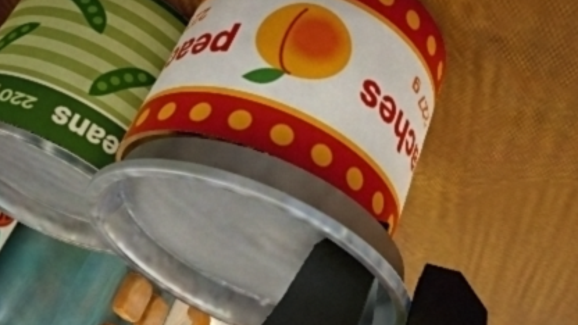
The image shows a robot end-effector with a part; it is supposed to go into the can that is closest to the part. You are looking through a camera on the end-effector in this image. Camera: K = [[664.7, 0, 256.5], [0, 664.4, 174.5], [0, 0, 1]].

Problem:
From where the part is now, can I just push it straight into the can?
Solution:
No. Swing the part's rear end 3° farther from the camera, pivoting on its leading end. Shift the part 3.5 mm left and 16.4 mm farther from the camera. Then slide it straight in.
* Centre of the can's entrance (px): (246, 216)
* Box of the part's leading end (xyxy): [120, 136, 405, 307]
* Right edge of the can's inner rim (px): (373, 272)
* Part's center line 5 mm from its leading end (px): (247, 254)
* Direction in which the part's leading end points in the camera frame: [0.36, -0.79, 0.49]
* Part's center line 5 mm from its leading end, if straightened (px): (247, 255)
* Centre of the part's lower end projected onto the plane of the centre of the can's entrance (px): (273, 195)
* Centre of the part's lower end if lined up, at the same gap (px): (230, 251)
